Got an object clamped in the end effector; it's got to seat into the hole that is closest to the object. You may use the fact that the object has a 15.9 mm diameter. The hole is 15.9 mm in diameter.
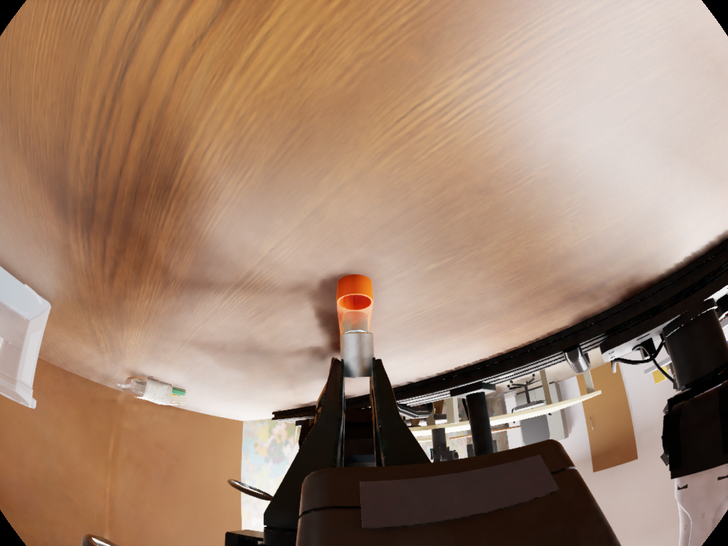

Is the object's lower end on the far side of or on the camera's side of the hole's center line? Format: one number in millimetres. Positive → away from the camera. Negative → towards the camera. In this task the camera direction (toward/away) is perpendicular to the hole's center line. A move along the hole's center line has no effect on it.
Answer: 0.3

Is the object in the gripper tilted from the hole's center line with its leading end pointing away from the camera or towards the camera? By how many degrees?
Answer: towards, 17°

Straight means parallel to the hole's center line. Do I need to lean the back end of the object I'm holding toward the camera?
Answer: Yes.

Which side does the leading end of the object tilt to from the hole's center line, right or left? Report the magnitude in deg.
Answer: left, 1°

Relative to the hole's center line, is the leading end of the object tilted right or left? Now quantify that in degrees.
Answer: left, 1°

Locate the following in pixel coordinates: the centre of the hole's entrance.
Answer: [355, 302]

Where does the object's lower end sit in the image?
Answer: [356, 333]

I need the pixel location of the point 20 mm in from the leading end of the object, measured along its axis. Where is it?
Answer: [358, 375]

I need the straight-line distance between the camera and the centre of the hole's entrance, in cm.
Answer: 15.0 cm

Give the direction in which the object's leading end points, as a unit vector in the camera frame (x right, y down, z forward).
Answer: [-0.04, -0.95, 0.30]

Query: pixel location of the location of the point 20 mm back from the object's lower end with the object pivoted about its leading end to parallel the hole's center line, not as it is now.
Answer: [357, 374]

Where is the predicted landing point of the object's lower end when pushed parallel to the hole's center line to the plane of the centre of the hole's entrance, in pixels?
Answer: [356, 303]
